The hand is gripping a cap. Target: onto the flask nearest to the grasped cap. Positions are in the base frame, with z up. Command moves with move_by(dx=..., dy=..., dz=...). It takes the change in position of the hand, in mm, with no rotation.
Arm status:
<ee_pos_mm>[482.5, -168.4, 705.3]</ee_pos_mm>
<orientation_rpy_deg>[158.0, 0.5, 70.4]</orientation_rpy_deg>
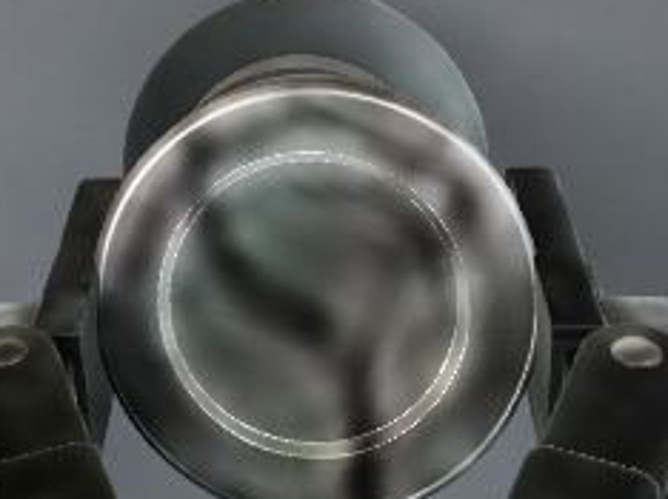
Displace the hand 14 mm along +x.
move_by(dx=14.0, dy=0.0, dz=0.0)
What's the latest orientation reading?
[158.0, 0.5, 70.4]
